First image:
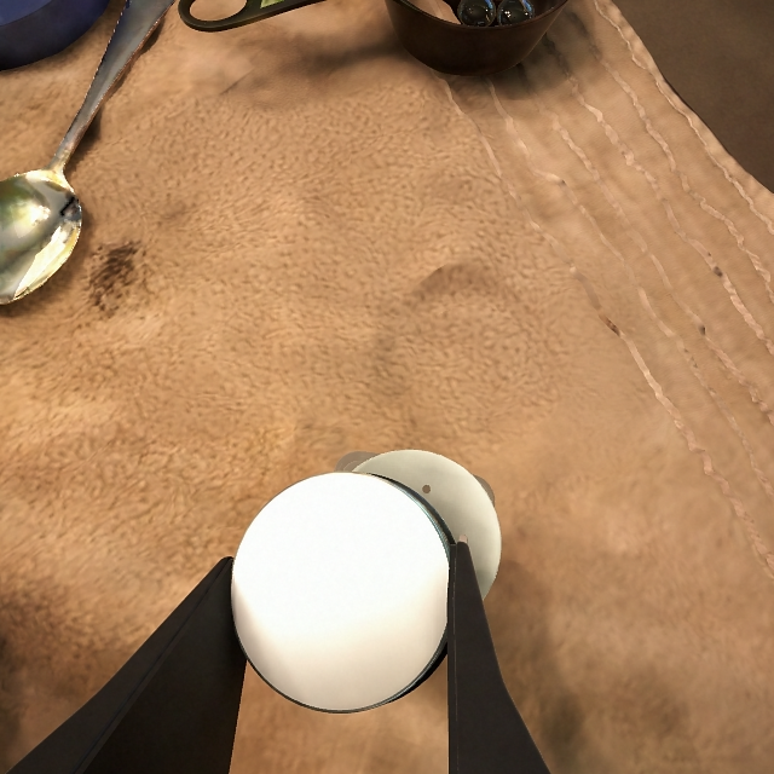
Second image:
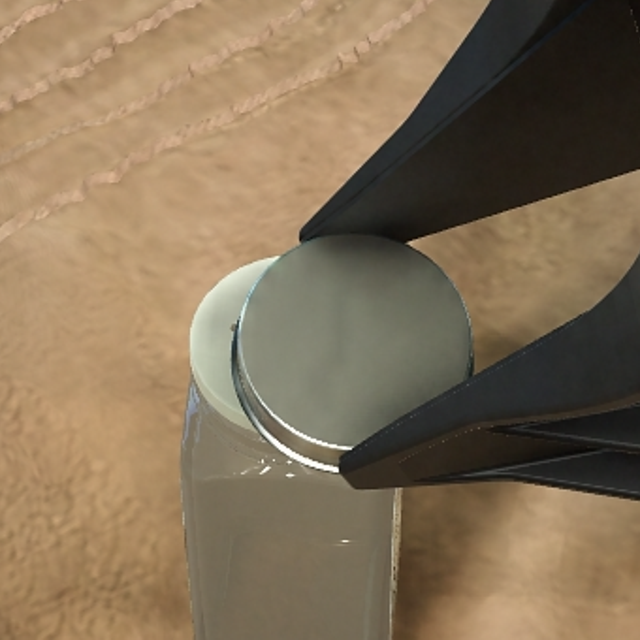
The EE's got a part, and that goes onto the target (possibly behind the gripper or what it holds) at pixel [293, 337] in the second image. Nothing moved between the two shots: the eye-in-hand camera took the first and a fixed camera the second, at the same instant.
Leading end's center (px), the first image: (351, 585)
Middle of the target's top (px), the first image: (411, 538)
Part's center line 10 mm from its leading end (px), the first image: (338, 586)
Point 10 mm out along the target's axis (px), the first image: (415, 534)
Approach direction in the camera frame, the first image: [-0.06, 0.29, 0.96]
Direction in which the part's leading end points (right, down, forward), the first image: [0.18, 0.26, 0.95]
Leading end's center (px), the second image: (352, 360)
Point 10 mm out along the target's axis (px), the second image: (292, 305)
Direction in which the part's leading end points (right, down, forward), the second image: [-0.09, 0.45, 0.89]
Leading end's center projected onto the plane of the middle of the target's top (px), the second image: (352, 388)
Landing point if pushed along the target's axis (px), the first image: (351, 585)
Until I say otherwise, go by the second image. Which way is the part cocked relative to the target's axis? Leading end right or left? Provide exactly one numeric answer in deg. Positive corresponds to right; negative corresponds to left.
-3
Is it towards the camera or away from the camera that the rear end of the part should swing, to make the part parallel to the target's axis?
Away
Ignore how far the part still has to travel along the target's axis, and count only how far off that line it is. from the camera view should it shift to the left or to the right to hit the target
to the left
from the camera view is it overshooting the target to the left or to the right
to the right
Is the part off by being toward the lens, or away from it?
Toward the lens, 11.6 mm.
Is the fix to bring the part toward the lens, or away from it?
Away from the lens, 11.6 mm.
